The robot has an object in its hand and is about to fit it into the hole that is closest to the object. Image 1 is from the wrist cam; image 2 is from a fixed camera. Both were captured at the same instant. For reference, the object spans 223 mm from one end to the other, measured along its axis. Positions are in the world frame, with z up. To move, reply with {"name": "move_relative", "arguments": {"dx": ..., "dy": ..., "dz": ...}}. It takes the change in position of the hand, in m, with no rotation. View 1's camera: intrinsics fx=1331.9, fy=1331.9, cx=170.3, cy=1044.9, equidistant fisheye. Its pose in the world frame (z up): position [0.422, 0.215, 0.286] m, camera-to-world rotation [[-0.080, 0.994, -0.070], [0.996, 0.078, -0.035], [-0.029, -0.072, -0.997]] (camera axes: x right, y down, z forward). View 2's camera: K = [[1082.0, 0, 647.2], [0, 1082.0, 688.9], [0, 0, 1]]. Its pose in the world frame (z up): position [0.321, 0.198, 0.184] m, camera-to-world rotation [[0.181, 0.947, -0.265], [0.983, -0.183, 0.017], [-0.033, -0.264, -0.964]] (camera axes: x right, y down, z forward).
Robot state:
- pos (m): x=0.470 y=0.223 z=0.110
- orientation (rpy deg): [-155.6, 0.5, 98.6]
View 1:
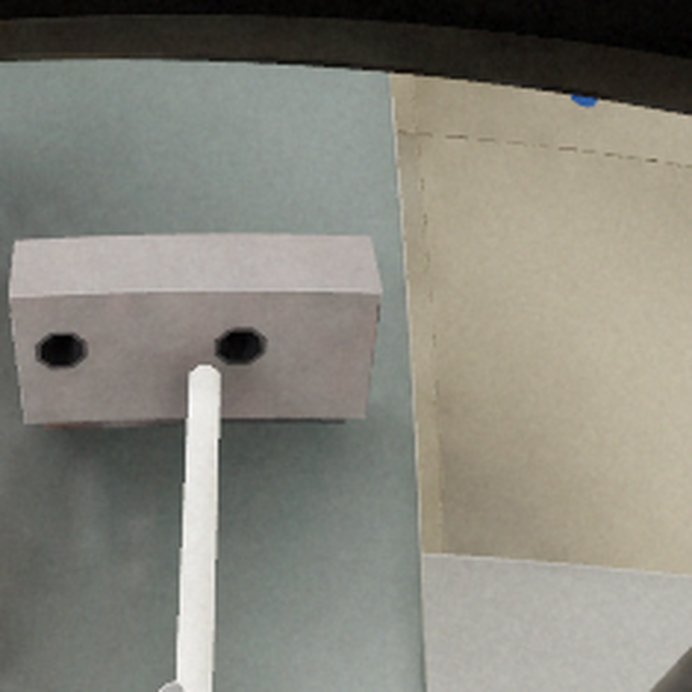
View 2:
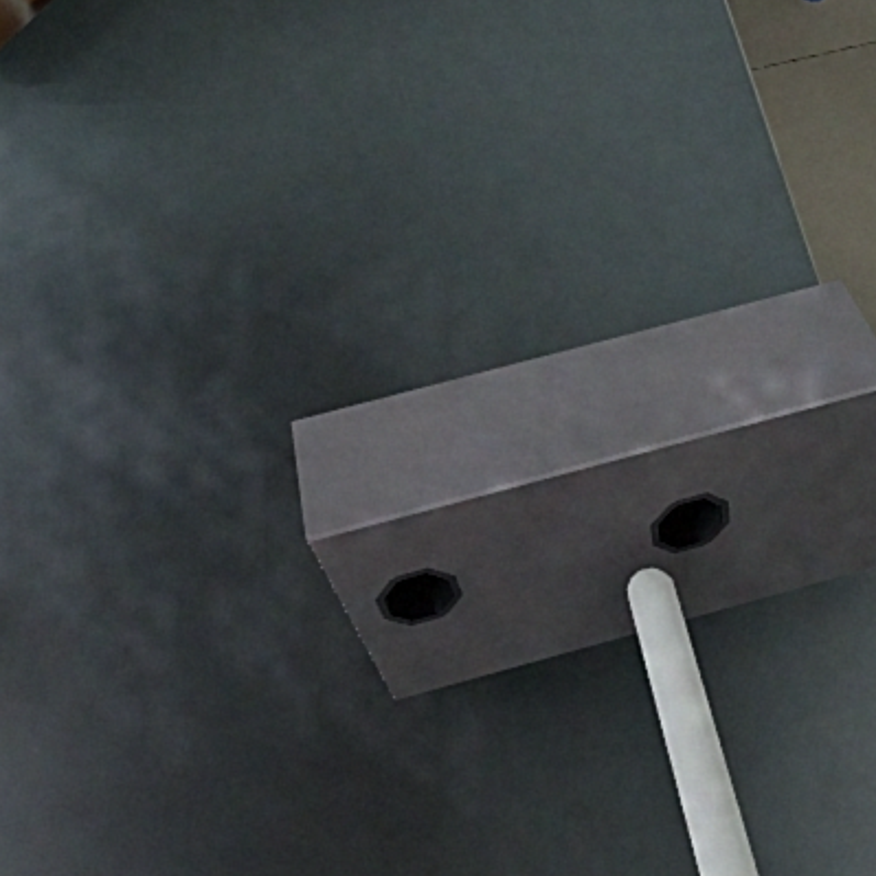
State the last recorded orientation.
[-155.6, 0.5, 98.6]

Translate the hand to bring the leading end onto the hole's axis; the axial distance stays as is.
{"name": "move_relative", "arguments": {"dx": -0.002, "dy": 0.007, "dz": 0.004}}
